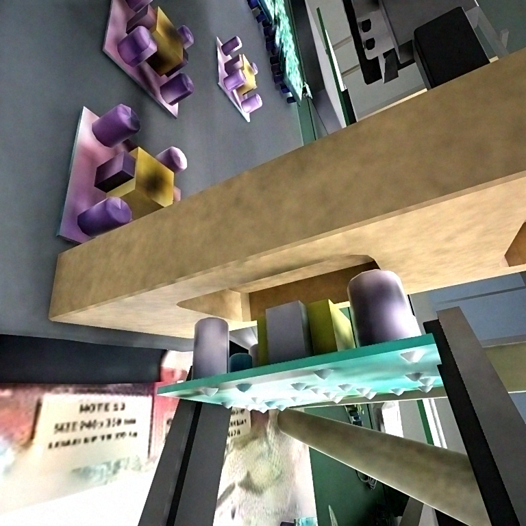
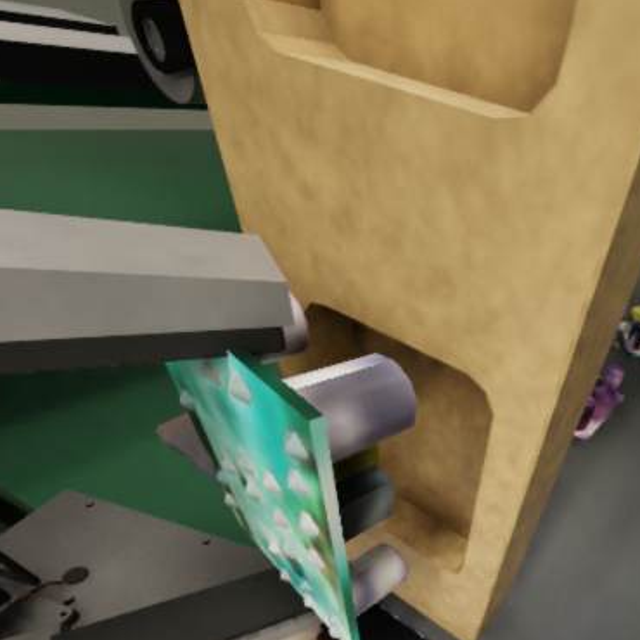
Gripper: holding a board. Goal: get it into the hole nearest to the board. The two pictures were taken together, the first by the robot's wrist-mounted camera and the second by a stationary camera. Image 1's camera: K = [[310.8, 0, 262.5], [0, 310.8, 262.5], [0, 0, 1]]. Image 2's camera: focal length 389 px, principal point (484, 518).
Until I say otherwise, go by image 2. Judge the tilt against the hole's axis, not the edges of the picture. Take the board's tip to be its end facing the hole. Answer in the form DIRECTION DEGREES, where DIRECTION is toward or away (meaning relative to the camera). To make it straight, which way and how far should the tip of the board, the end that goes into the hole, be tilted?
away 4
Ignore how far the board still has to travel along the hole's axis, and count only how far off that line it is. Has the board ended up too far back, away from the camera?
No
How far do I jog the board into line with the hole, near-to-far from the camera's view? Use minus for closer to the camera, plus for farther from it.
+2 mm
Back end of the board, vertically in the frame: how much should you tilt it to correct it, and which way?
9°, down
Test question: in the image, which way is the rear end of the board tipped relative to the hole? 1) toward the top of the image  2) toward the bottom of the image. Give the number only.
1
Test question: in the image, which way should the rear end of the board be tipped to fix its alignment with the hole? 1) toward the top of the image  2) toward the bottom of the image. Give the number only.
2
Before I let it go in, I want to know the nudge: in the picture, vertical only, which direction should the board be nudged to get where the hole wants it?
Down
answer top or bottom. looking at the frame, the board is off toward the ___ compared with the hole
top
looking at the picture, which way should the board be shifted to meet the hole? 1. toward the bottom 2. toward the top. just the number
1
